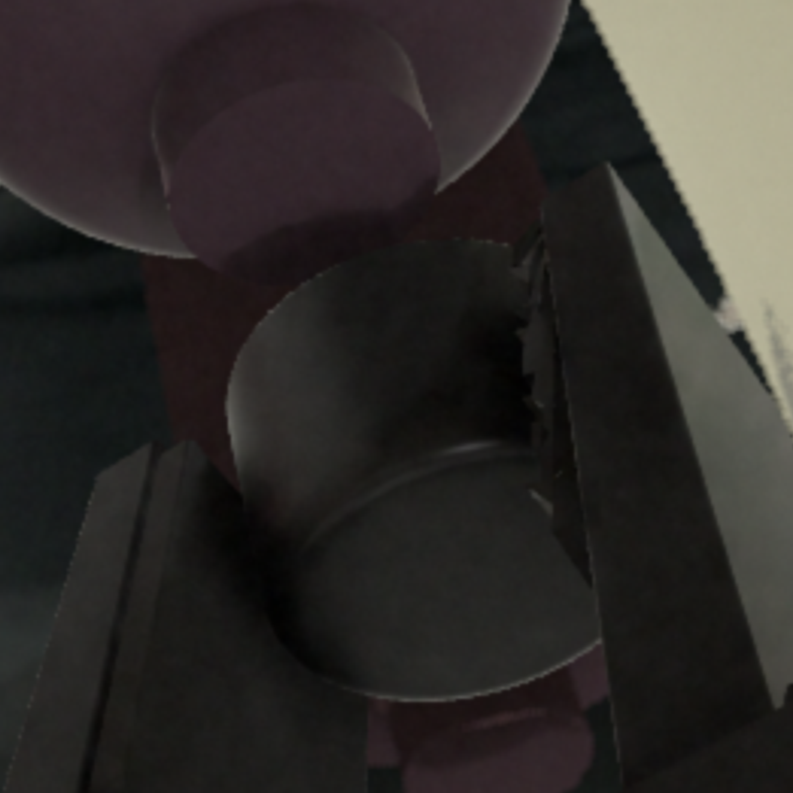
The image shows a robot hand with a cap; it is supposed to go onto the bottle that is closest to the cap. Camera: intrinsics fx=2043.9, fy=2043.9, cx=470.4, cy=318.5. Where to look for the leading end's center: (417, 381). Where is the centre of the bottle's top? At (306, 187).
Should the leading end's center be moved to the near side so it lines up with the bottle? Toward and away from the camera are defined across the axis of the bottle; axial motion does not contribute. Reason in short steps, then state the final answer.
Leading end at (417, 381), bottle at (306, 187)
Gap along the axis ≈ 23.0 mm
Pushed straight on, it lands at (364, 207)
Its miss has a component of 35.3 px to the far side
Scale that way ≈ 7.65 px/mm
Offset = 35.3 / 7.65 = 4.6 mm
=> yes
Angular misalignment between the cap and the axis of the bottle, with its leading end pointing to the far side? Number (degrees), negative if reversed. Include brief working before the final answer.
Leading end at (417, 381)
20 mm back along its center line: (467, 553)
If it were straight, that would be at (471, 558)
The difference has a component of 5.6 px to the near side
At about 7.21 px/mm, that's 5.6 / 7.21 = 0.8 mm
Its tail end leans asin(0.8 / 20) = 2° that way, so its leading end points to the far side
=> 2
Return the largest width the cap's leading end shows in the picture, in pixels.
385
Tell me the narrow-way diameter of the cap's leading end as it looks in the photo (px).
262
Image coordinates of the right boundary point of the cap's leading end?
(601, 329)
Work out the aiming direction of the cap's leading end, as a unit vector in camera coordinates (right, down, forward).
[-0.22, -0.68, 0.70]
